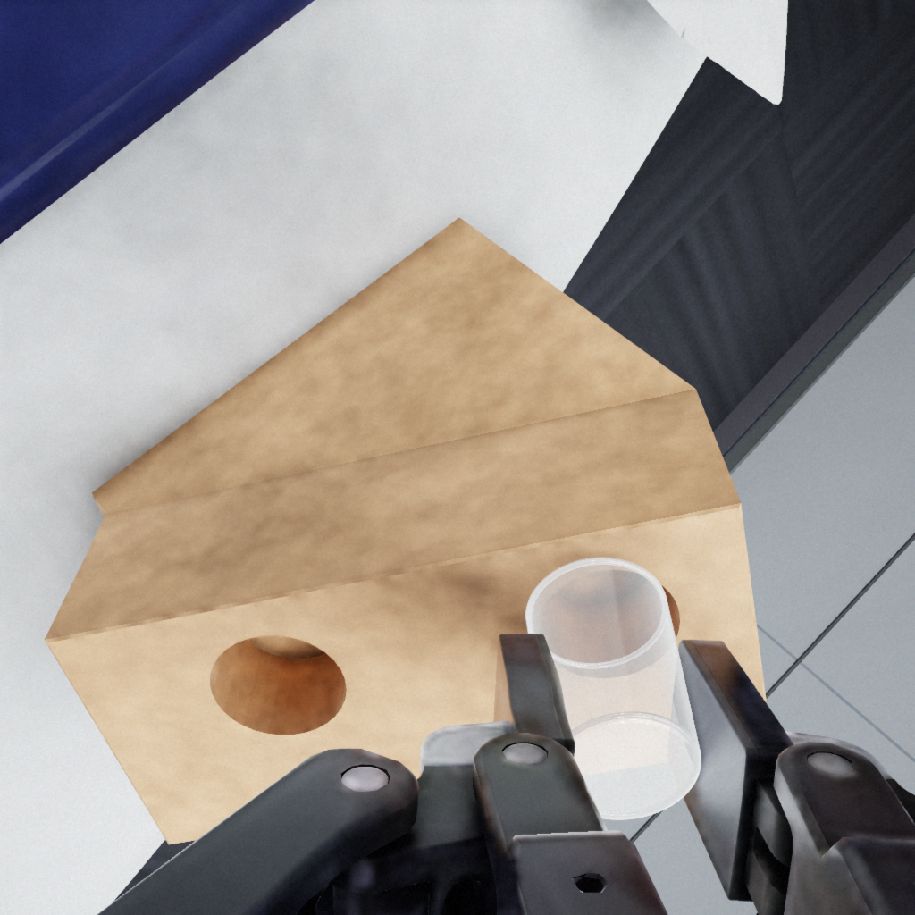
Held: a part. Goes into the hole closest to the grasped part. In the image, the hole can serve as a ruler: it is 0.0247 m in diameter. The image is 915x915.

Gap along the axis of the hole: 2.2 mm
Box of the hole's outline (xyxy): [537, 570, 679, 678]
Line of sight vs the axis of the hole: 42°

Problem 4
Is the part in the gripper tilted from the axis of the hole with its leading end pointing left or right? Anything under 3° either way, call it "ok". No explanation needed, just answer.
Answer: ok
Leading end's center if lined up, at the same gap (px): (609, 634)
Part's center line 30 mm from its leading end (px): (621, 748)
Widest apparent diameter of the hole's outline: 143 px
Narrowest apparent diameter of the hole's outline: 107 px

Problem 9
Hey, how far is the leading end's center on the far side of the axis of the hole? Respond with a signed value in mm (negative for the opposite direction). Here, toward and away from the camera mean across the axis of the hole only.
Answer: -5.1
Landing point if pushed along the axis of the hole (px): (595, 605)

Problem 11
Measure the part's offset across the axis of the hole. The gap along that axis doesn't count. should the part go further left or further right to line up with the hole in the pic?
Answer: further right

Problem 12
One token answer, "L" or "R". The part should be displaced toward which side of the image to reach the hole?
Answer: R
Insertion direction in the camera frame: [0.00, -0.53, 0.85]
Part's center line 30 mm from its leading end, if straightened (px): (619, 749)

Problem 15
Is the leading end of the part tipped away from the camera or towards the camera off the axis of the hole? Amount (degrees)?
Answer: 0°
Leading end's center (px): (596, 613)
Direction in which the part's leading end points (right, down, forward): [-0.01, -0.53, 0.85]
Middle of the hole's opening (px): (608, 626)
